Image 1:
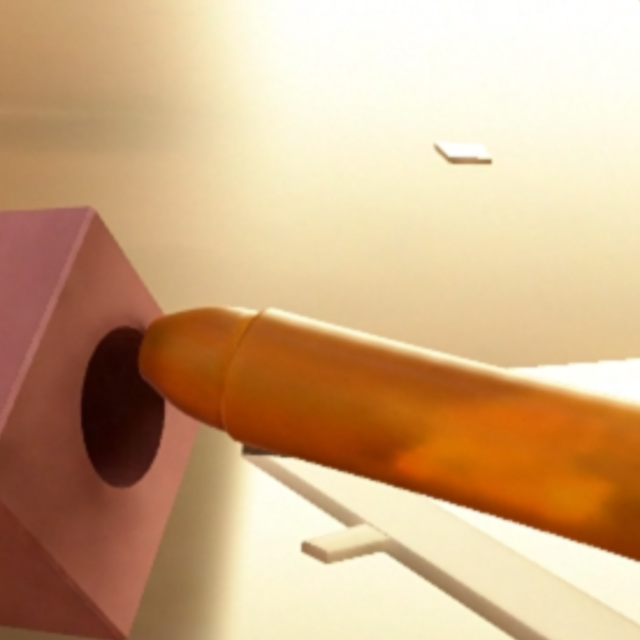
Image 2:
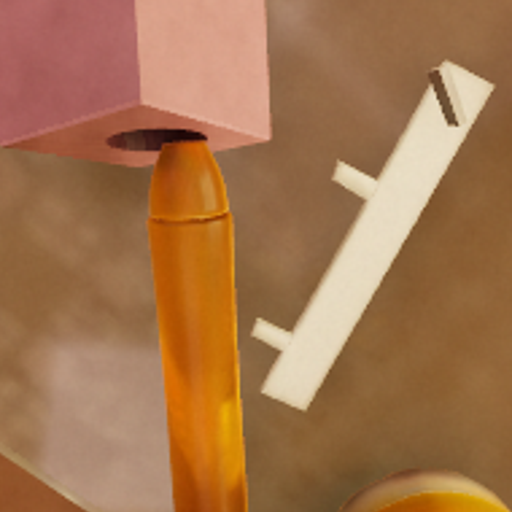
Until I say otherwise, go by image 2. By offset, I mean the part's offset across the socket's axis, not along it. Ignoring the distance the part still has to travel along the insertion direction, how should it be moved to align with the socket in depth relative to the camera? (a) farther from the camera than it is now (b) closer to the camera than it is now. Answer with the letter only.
a

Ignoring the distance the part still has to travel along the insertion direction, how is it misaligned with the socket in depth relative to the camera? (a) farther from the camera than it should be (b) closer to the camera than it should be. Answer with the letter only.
b

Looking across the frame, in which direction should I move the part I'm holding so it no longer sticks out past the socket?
To the left.

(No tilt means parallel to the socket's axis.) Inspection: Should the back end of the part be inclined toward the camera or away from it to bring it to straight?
The back end should be inclined 14° toward the camera.
